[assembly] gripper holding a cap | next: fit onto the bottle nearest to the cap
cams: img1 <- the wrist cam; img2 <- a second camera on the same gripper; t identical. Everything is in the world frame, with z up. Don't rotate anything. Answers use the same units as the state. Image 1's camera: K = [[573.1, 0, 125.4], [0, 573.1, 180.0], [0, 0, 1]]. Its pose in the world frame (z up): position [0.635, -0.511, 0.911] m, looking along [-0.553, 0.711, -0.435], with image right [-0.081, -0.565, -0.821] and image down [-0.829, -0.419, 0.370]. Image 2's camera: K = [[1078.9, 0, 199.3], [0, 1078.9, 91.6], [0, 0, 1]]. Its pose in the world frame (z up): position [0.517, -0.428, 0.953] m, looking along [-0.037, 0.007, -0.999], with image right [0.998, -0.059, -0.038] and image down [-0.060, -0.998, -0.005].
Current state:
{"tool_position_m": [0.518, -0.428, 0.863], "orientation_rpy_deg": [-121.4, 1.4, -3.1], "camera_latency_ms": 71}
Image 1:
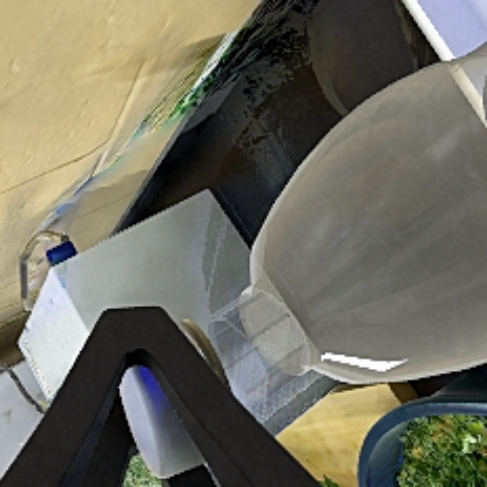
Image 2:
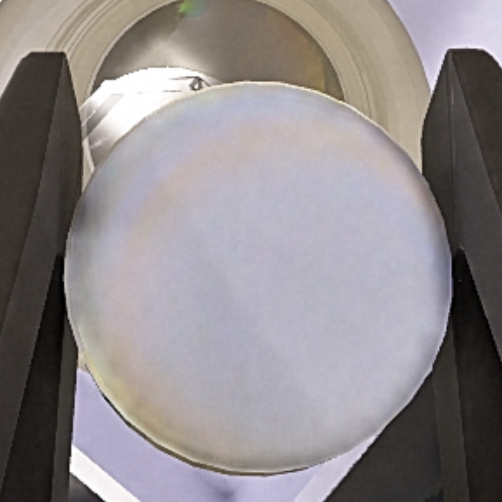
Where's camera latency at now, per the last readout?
71 ms

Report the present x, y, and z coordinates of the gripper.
[0.518, -0.428, 0.863]

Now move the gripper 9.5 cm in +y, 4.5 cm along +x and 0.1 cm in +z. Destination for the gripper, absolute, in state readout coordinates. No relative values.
[0.563, -0.333, 0.864]
